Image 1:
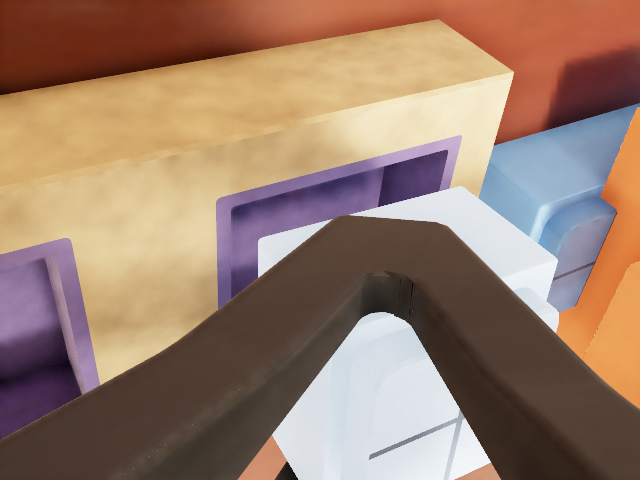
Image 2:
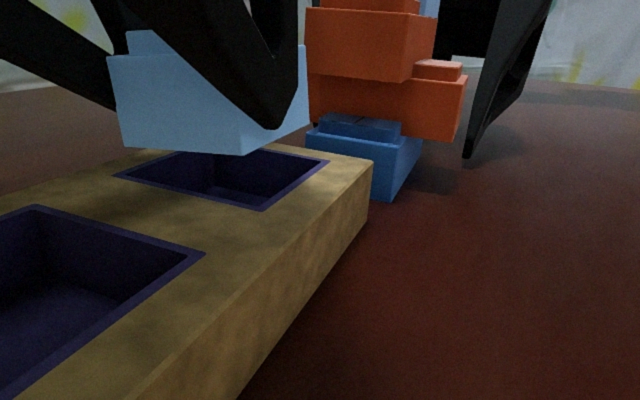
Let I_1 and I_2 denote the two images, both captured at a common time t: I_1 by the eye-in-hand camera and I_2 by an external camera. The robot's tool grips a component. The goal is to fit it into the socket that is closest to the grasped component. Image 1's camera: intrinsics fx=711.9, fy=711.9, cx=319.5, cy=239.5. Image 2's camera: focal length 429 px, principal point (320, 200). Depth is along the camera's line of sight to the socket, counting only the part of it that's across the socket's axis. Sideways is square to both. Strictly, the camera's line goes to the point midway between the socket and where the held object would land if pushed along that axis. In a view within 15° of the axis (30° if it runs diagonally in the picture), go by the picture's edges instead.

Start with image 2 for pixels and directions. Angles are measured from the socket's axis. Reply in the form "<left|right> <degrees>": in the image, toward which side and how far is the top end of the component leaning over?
left 6

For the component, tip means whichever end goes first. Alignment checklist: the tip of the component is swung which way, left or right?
right

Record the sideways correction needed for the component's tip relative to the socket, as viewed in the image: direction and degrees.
Left, 6°

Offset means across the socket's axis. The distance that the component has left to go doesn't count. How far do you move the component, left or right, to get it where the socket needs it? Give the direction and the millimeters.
1.8 mm right

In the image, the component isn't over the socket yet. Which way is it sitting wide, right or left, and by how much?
Left, 1.8 mm

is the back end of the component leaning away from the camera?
yes
